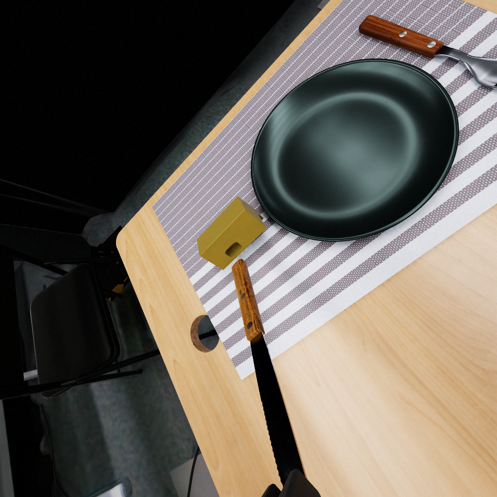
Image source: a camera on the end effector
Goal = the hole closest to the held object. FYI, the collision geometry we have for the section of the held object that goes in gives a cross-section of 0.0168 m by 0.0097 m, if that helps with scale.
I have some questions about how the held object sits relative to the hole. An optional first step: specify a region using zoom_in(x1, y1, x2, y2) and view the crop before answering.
zoom_in(190, 220, 290, 320)
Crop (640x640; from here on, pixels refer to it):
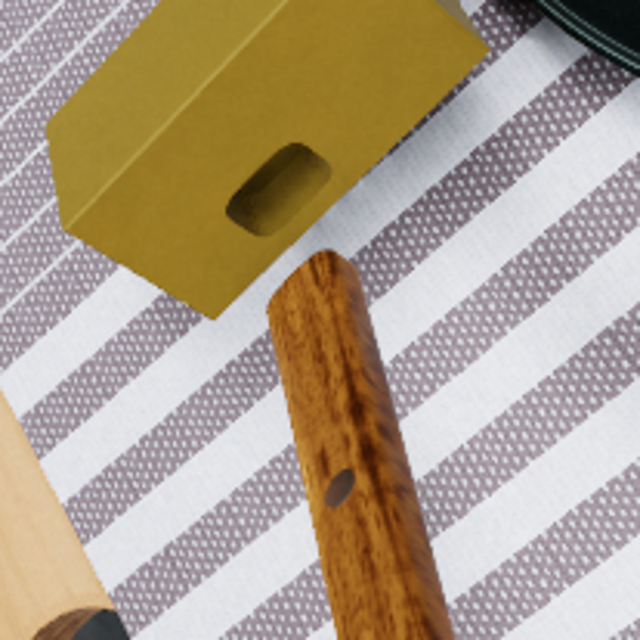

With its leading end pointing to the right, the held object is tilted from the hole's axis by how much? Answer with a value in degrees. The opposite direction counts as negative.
+3

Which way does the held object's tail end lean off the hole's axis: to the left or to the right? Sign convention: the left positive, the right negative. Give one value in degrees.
+3

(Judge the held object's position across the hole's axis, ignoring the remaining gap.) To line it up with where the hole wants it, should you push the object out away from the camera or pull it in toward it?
Pull in

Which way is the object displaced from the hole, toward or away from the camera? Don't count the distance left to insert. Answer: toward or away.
away

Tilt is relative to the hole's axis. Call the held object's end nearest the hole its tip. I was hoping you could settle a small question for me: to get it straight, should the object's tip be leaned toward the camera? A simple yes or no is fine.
Yes

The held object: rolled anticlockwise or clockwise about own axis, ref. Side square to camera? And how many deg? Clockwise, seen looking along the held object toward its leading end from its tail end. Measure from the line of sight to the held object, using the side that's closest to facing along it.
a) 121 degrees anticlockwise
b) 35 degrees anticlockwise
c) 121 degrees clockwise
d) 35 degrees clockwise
b
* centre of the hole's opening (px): (278, 190)
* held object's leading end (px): (309, 281)
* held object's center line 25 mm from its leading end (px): (331, 368)
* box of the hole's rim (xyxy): [226, 143, 331, 236]
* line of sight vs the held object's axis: 34 degrees
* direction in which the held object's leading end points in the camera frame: [-0.18, -0.49, 0.86]
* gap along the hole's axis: 19 mm
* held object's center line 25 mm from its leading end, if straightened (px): (345, 377)
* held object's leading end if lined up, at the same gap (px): (301, 252)
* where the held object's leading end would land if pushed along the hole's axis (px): (286, 219)
